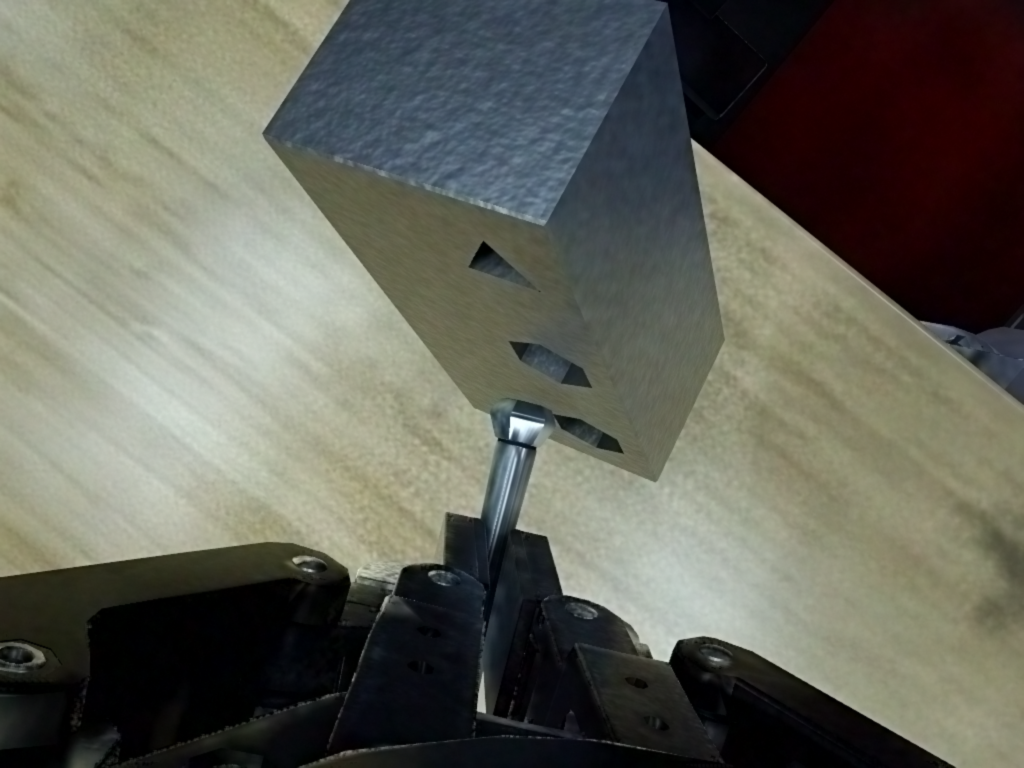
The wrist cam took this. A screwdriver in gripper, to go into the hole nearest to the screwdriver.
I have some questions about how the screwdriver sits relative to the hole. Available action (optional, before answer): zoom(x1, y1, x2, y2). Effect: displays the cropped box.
zoom(350, 240, 710, 600)
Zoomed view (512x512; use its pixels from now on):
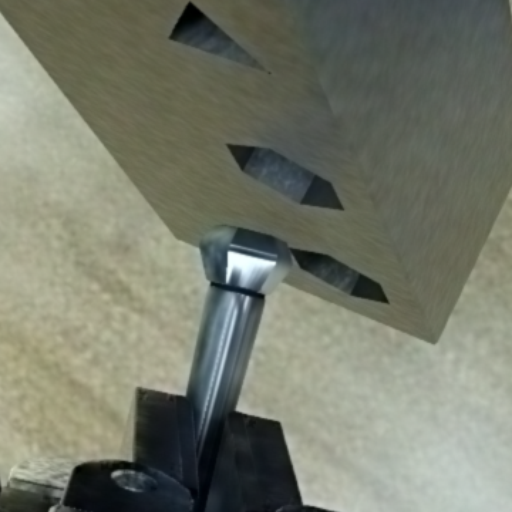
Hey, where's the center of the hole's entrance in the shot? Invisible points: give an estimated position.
(285, 177)
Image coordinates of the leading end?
(251, 231)
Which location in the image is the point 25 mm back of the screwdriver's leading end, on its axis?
(205, 424)
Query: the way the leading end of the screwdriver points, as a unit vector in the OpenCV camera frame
[0.23, -0.97, 0.08]
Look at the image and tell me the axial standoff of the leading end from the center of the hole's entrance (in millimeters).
6.9 mm
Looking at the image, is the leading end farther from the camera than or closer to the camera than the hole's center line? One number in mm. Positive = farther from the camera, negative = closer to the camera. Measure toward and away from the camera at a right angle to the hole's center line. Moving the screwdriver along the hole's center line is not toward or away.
+4.9
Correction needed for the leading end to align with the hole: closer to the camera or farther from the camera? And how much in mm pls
Closer, 4.9 mm
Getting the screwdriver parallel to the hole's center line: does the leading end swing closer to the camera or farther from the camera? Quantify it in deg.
Farther, 10.5°
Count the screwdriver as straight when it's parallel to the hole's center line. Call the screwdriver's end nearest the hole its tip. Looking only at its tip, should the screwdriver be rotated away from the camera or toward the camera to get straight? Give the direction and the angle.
Away from the camera, 10.5°
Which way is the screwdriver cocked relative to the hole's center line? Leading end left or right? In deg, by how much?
Left, 14.3°
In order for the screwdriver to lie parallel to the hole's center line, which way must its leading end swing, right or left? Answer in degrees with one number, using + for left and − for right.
-14.3
